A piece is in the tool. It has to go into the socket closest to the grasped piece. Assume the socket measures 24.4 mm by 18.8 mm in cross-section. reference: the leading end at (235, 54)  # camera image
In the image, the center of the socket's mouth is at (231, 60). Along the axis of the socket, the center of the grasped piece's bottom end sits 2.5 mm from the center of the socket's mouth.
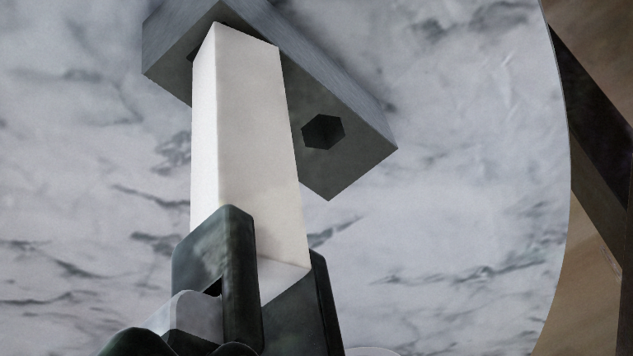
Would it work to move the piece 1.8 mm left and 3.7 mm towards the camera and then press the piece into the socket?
No. That move goes the wrong way. Tilt the piece's back end 3° right, pivoting on its leading end. Roll it 19° clockwise, as seen from its back end. Move the piece 1.8 mm left and 3.7 mm away from the camera. Then push it straight in.
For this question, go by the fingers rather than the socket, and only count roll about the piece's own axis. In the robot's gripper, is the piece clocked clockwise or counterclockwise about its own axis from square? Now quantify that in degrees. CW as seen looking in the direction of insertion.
Counterclockwise, 16°
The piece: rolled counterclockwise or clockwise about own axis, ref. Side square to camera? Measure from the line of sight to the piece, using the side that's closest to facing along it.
Clockwise
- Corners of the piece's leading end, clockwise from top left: (214, 19), (279, 46), (255, 87), (191, 62)
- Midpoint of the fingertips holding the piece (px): (249, 249)
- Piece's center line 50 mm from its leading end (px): (242, 153)
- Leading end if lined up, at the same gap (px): (231, 64)
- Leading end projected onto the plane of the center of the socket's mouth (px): (235, 50)
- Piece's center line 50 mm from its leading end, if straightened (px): (252, 152)
